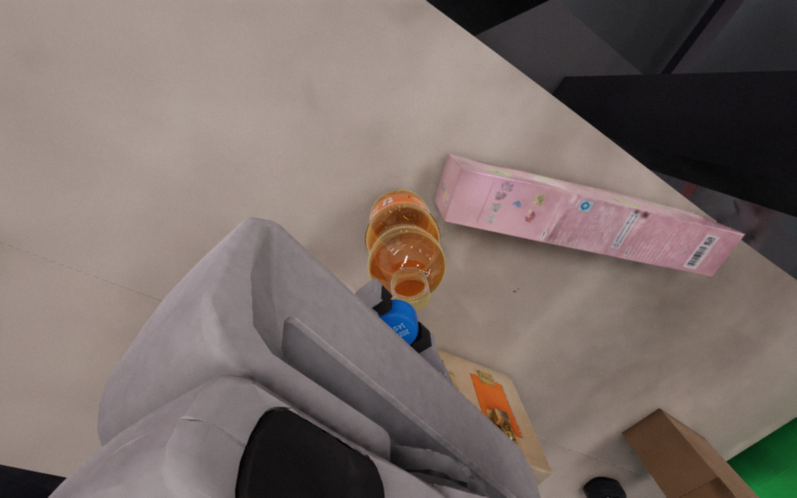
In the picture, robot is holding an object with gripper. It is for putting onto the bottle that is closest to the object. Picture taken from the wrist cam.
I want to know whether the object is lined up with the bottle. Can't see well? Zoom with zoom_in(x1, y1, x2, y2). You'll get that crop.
zoom_in(340, 240, 450, 350)
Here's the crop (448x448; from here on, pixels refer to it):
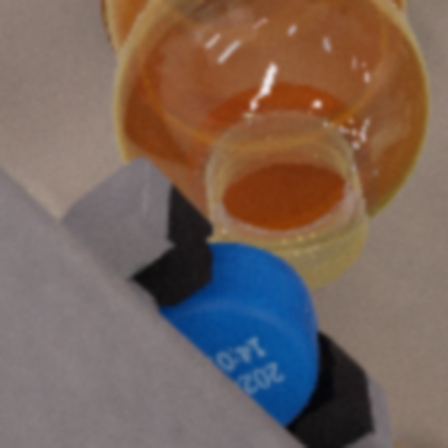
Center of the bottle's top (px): (286, 208)
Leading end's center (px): (221, 316)
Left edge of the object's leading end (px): (129, 324)
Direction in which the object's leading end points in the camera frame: [-0.03, -0.44, 0.90]
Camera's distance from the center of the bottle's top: 22.4 cm
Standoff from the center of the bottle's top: 2.10 cm
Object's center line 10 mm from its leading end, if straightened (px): (224, 359)
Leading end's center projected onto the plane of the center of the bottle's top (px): (216, 235)
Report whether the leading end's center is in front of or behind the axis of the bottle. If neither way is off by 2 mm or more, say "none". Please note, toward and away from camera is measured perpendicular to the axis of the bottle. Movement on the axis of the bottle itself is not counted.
Behind
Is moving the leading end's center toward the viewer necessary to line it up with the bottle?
Yes
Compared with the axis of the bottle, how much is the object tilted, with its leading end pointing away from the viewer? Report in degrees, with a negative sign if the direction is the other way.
0
